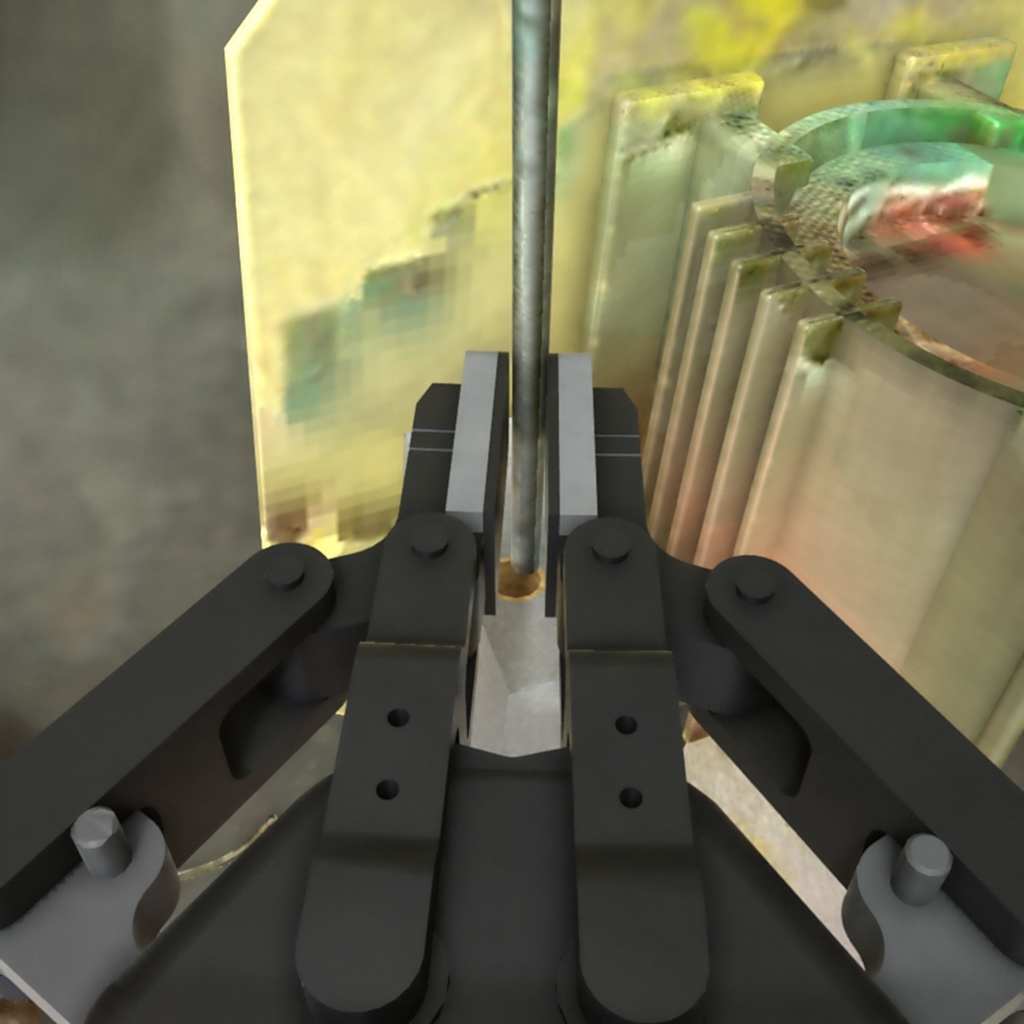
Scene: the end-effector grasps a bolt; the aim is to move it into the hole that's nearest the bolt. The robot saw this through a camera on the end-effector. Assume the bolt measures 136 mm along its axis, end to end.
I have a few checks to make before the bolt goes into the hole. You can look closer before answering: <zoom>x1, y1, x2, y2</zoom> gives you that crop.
<zoom>450, 460, 640, 650</zoom>
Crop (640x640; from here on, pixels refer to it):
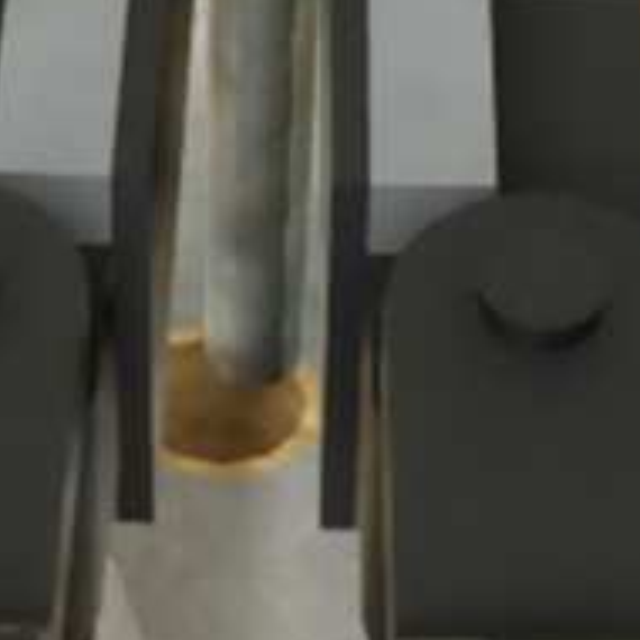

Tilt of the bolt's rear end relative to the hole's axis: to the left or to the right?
Left

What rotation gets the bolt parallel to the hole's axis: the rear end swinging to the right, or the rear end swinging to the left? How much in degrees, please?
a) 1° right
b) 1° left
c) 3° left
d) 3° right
d
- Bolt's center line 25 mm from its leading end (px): (260, 95)
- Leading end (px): (255, 345)

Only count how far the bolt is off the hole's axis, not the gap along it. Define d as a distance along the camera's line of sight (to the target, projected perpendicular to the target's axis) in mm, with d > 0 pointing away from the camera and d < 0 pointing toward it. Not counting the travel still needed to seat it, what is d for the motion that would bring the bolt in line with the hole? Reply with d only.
-2

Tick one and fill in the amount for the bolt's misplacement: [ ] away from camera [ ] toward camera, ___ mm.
Away from camera, 2 mm
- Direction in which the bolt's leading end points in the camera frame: [0.00, 0.57, 0.82]
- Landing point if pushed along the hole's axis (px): (250, 382)

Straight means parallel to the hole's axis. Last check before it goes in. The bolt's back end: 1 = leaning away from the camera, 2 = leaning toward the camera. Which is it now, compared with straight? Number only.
2
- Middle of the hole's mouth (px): (217, 400)
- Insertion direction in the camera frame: [-0.08, 0.74, 0.67]
